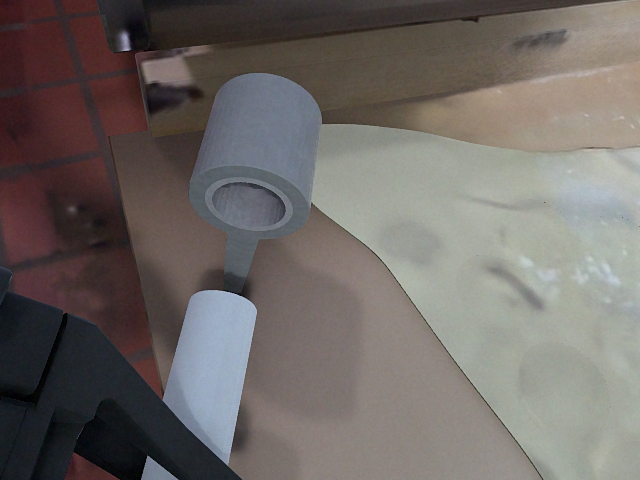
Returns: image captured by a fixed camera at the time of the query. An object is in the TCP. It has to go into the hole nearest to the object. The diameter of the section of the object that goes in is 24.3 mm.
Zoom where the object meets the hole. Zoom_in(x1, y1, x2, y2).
zoom_in(50, 70, 400, 420)
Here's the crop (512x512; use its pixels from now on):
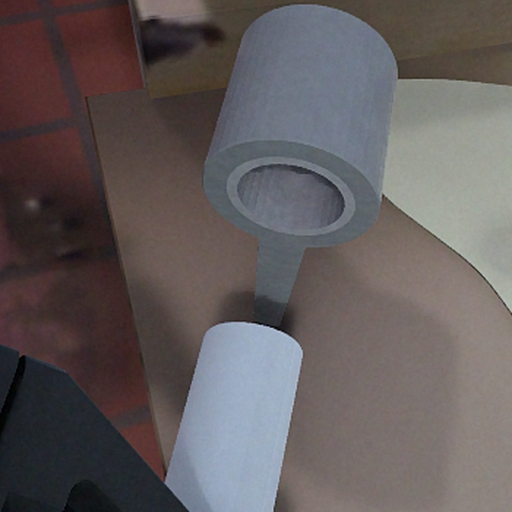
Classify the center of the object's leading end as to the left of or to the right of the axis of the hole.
left
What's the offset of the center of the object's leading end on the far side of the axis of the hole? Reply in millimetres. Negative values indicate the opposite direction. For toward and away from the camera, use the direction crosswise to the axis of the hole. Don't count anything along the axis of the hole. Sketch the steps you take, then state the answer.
Leading end at [254, 345], hole at [291, 198]
Gap along the axis ≈ 34.7 mm
Pushed straight in, it lands at [279, 229]
Its miss has a component of 32.7 px to the far side
Scale that way ≈ 2.15 px/mm
Offset = 32.7 / 2.15 = 15.2 mm
Answer: +15.2
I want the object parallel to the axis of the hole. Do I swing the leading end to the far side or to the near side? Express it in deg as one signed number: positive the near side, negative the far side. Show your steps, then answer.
If it were straight, the object would be seen about 65° from end-on
It's seen about 65° from end-on
Its tail end leans 65 - 65 = 0°
Answer: 0
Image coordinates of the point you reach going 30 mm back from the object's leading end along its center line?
[226, 464]
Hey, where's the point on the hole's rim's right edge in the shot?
[344, 210]
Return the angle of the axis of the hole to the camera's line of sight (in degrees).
55°
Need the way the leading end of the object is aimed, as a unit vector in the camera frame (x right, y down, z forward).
[0.10, -0.83, 0.55]
